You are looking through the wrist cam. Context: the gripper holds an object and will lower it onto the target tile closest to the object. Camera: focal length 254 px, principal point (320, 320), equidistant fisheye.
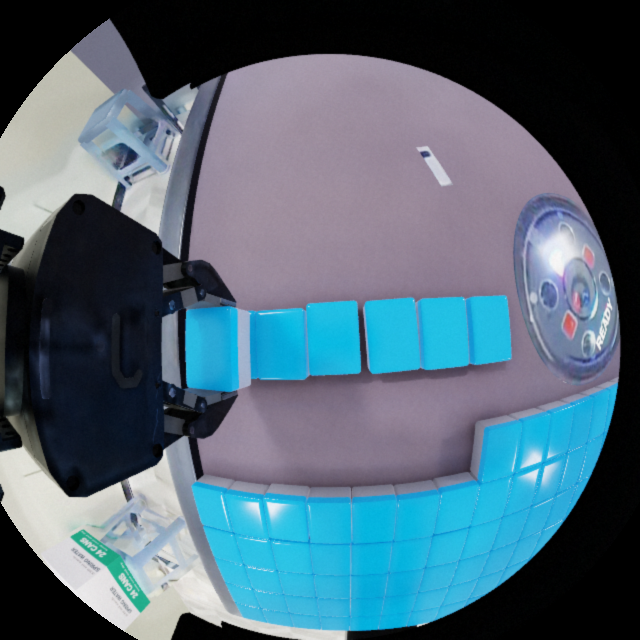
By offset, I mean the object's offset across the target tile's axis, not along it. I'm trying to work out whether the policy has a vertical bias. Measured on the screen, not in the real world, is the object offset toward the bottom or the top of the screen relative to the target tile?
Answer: Bottom
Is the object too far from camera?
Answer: No
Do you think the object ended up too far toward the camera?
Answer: Yes
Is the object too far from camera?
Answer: No
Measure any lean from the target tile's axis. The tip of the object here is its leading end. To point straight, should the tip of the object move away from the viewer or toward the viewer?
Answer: away
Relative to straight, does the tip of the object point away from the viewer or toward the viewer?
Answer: toward
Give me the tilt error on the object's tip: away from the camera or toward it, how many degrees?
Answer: Toward the camera, 4°
